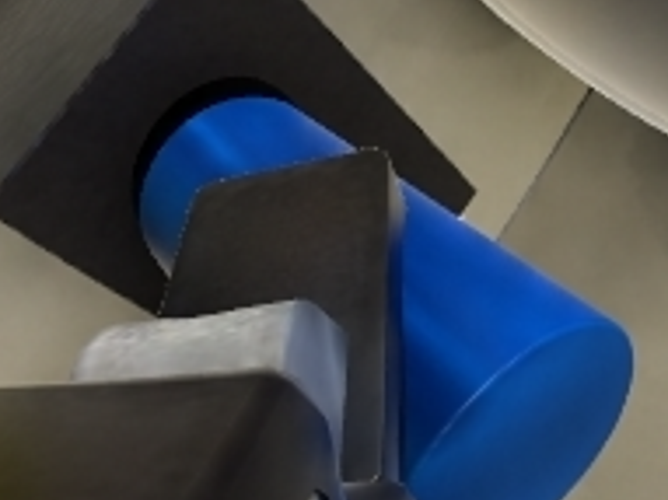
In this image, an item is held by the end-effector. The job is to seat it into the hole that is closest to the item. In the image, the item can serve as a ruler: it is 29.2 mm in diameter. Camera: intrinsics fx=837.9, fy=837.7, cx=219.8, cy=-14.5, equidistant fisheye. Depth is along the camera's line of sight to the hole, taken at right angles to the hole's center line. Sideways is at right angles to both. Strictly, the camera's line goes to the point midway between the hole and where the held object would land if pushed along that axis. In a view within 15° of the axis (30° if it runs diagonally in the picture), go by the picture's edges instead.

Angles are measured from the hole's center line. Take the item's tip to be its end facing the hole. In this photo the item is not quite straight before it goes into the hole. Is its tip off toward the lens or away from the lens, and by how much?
Away from the lens, 2°

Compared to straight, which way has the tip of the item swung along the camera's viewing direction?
Away from the camera

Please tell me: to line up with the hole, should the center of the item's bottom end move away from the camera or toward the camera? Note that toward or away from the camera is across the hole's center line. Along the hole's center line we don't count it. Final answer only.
away

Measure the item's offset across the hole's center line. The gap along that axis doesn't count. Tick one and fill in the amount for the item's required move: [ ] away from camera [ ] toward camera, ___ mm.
Away from camera, 3.2 mm

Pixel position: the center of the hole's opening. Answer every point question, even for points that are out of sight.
(224, 173)

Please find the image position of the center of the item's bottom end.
(235, 192)

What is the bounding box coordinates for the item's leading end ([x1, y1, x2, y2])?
[138, 95, 323, 281]

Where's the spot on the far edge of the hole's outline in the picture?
(284, 218)

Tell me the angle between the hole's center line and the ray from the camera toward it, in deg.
38°

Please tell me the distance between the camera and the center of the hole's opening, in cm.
12.8 cm

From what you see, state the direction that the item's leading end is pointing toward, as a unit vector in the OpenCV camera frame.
[-0.42, -0.22, 0.88]

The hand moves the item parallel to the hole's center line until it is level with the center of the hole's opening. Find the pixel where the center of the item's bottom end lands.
(206, 170)

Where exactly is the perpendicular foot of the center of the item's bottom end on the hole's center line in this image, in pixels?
(254, 196)

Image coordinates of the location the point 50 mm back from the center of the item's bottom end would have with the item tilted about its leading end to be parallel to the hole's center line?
(491, 377)
